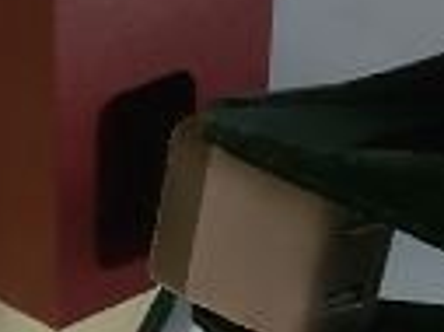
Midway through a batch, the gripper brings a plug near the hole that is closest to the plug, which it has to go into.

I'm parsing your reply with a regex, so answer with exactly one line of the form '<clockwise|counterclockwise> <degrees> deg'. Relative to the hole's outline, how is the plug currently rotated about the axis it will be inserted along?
clockwise 9.3 deg

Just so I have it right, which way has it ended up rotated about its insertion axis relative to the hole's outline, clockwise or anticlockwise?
Clockwise

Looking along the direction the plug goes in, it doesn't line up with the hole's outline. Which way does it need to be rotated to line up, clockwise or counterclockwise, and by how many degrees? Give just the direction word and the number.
counterclockwise 9.3

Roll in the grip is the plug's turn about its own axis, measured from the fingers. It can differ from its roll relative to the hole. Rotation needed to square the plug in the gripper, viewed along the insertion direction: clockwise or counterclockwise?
Counterclockwise

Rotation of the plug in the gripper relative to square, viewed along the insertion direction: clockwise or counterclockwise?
Clockwise

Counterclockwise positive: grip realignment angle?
+10.5°
